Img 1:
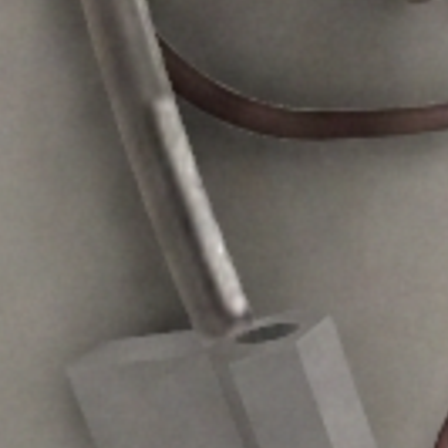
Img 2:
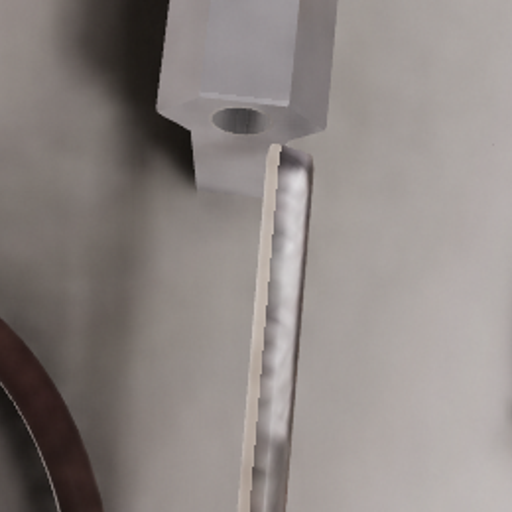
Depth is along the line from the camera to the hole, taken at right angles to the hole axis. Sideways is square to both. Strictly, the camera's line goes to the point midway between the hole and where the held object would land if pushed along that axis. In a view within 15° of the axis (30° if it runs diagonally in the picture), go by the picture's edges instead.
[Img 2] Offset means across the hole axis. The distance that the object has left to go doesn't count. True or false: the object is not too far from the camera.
False
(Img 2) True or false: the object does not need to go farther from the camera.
True
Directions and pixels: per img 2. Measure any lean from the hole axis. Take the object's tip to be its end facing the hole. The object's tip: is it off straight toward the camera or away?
Toward, by 5°.
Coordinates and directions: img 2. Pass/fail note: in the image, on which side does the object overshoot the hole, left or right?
Right
